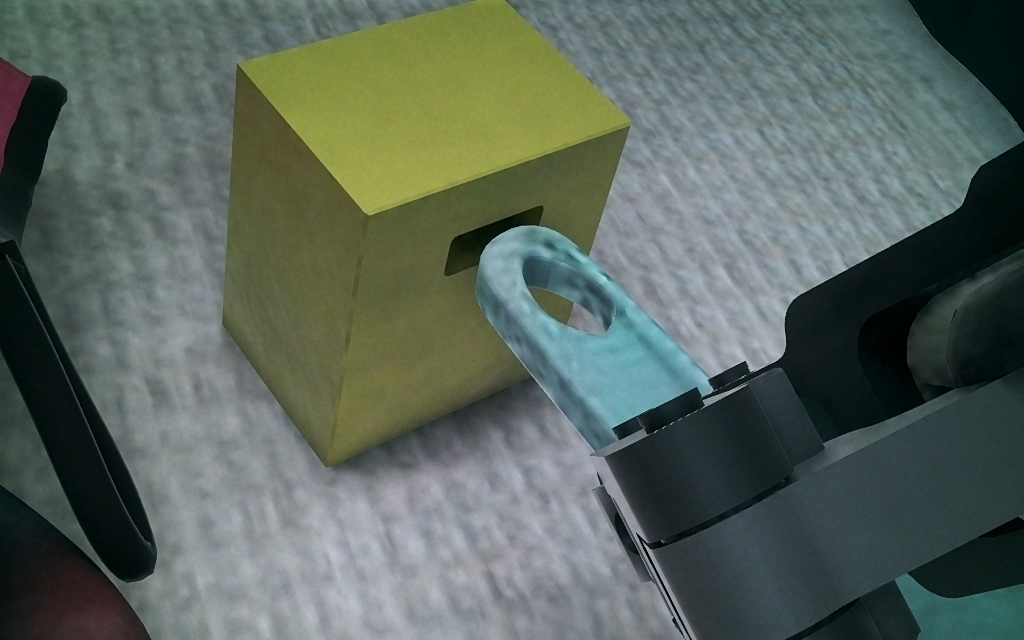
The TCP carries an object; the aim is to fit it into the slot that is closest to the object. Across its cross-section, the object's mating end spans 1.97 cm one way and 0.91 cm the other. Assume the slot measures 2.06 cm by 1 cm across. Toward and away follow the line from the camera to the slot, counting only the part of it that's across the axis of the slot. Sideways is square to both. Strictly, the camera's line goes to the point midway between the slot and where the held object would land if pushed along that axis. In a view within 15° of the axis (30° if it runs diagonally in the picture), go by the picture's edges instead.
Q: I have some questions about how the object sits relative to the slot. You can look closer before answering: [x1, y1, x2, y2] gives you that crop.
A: [340, 150, 670, 480]
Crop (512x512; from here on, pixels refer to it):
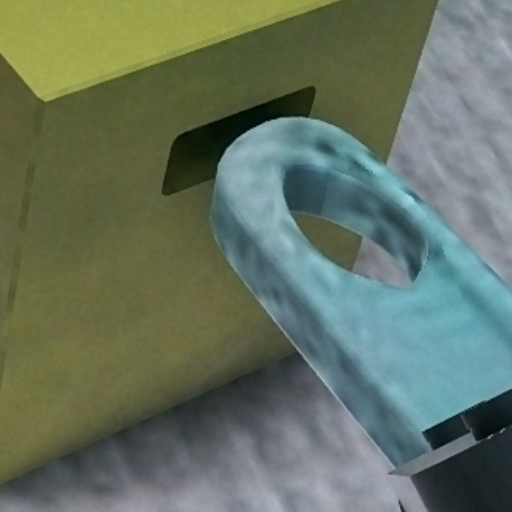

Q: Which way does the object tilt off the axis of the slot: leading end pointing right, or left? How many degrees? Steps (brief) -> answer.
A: Leading end at (252, 148)
30 mm back along its center line: (418, 332)
If it were straight, that would be at (420, 333)
The difference has a component of 0.7 px left
At about 9.68 px/mm, that's 0.7 / 9.68 = 0.1 mm
Its rear end leans asin(0.1 / 30) = 0° that way
So: 0 deg

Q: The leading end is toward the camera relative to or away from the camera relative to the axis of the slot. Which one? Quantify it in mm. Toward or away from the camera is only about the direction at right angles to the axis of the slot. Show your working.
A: Leading end at (252, 148), slot at (239, 140)
Gap along the axis ≈ 6.3 mm
Pushed straight in, it lands at (219, 113)
Its miss has a component of 33.8 px toward the camera
Scale that way ≈ 4.63 px/mm
Offset = 33.8 / 4.63 = 7.3 mm
So: toward, 7.3 mm
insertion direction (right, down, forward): [-0.58, -0.66, 0.47]
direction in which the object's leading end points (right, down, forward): [-0.58, -0.66, 0.49]
